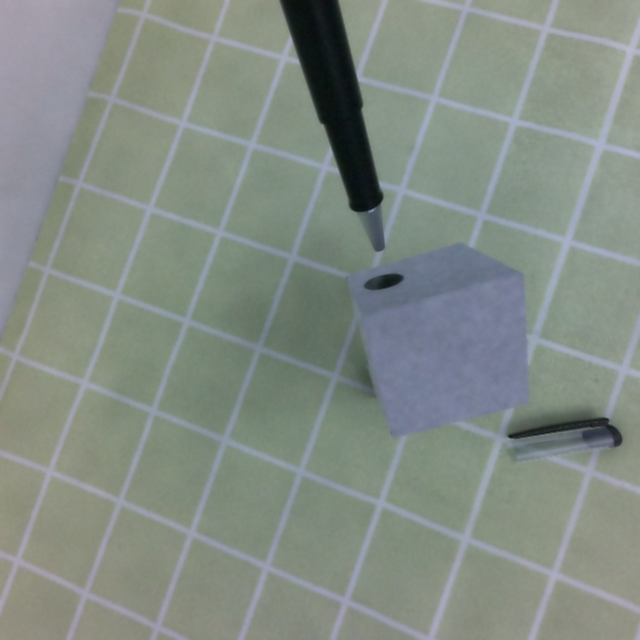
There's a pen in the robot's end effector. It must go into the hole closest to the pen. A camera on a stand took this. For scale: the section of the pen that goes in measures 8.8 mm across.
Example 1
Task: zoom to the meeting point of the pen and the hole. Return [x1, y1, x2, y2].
[290, 120, 510, 340]
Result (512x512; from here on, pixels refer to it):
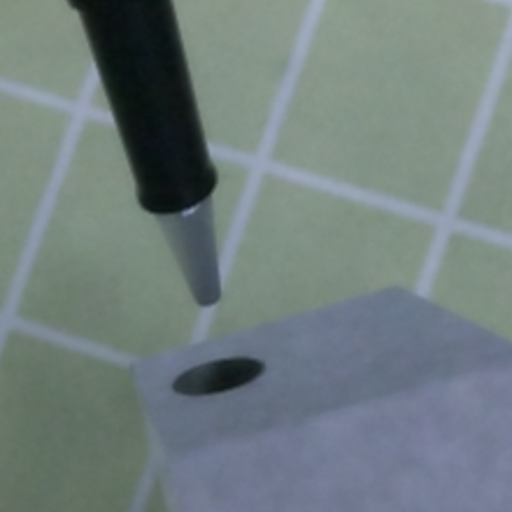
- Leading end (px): (208, 298)
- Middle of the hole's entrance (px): (218, 375)
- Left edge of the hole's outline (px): (175, 385)
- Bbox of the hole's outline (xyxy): [175, 358, 261, 394]
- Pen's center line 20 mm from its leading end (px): (166, 150)
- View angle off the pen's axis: 50°
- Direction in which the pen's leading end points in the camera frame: [0.34, 0.60, 0.72]
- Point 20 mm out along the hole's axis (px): (181, 209)
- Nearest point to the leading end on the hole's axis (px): (202, 306)
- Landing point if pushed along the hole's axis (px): (223, 367)
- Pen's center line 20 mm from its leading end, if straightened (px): (171, 122)
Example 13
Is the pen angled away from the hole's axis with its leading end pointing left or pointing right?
Right
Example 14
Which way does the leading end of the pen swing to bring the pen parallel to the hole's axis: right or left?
Left
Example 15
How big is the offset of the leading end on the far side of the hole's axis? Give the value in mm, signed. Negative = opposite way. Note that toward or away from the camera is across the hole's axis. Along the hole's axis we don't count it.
2.5
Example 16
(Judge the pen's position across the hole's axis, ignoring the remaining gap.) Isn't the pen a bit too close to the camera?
No
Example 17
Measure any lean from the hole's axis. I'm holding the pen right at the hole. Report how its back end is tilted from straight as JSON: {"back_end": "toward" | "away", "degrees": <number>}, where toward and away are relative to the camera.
{"back_end": "toward", "degrees": 24}
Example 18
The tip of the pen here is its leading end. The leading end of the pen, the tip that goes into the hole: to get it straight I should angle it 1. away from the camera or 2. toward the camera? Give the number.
2
